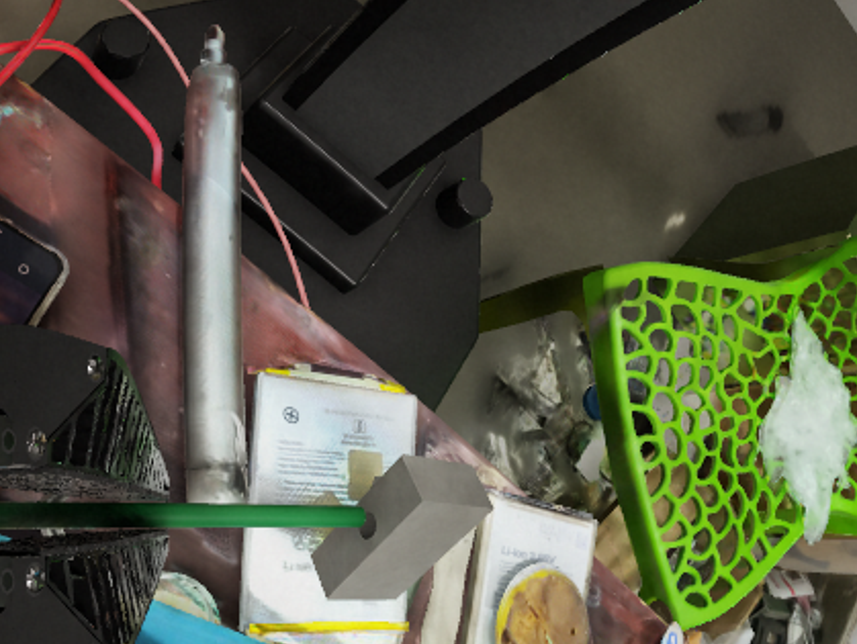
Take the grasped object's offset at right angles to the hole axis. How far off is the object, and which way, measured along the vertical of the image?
2.5 mm toward the top

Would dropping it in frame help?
Yes

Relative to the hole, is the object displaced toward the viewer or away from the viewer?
Away from the viewer

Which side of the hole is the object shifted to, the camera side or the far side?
The far side, 1.7 mm.

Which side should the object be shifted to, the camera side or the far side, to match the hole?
The camera side, 1.7 mm.

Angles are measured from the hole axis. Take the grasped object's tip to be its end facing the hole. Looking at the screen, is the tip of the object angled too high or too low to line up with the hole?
Too high

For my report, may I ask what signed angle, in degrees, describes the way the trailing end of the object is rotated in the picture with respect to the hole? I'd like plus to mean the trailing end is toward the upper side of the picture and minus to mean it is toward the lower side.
-3°

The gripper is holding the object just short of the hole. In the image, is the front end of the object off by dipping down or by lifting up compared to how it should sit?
up
